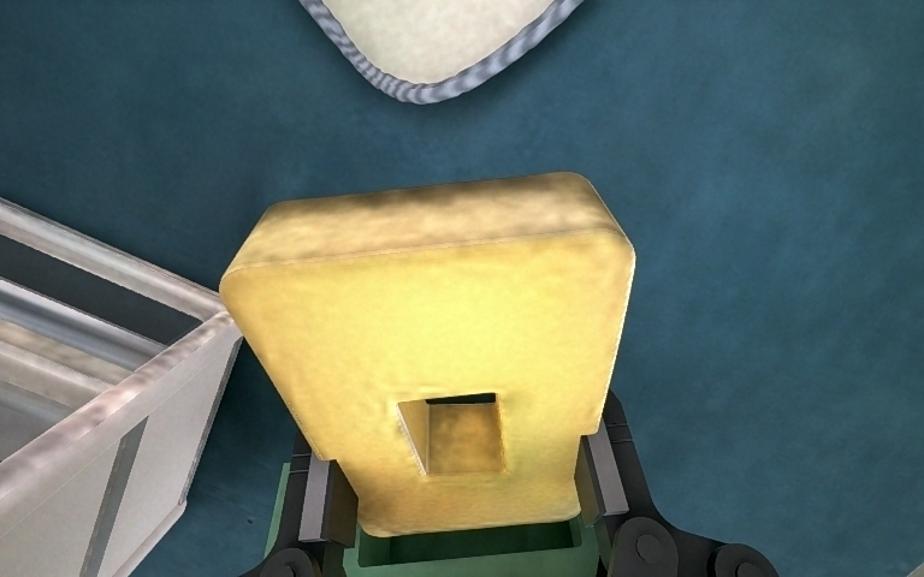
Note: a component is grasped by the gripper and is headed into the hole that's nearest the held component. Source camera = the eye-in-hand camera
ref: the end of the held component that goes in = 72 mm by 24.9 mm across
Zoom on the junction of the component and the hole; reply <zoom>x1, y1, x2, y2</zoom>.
<zoom>150, 7, 720, 577</zoom>
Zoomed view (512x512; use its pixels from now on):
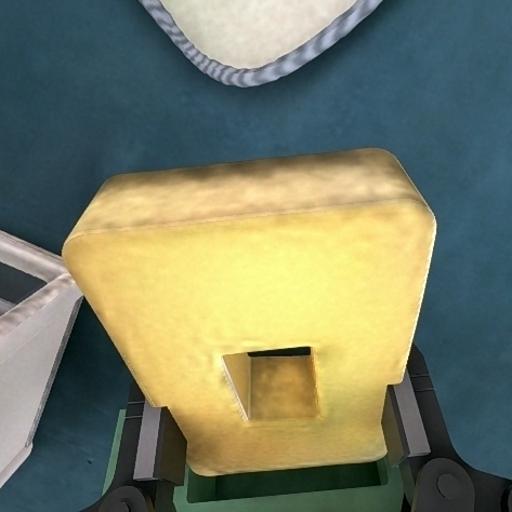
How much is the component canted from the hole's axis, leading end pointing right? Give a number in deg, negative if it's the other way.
-3
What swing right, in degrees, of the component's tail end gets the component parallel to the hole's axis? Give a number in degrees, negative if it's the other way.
-3
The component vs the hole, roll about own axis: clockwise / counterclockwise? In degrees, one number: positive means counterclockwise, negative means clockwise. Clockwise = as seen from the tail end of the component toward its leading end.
1
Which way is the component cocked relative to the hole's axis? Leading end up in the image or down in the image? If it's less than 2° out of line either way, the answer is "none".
Down
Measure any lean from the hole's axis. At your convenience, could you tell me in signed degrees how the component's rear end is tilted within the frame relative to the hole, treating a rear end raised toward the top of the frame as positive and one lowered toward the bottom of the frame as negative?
+11°
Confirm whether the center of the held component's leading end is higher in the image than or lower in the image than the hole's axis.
Higher
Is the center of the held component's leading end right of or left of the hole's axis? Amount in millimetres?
Right, 3.0 mm
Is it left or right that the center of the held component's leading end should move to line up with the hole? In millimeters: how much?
Left, 3.0 mm
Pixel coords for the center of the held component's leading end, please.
[288, 436]
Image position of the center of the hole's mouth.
[282, 449]
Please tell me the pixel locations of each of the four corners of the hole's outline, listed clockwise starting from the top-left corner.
[193, 420], [371, 400], [389, 484], [186, 503]
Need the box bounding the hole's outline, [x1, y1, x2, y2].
[186, 400, 389, 503]
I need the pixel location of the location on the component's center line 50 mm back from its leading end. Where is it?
[276, 365]
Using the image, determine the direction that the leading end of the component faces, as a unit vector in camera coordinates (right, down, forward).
[0.09, 0.77, 0.64]
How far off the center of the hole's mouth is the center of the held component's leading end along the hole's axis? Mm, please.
Can't tell exactly when looking along the axis: probably 0 to 15 mm. A side view would help.
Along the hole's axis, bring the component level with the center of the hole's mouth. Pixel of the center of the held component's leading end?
[290, 439]
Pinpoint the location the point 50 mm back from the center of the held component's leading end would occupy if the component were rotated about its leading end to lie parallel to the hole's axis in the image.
[265, 394]
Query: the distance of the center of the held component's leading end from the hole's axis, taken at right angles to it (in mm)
4.7 mm
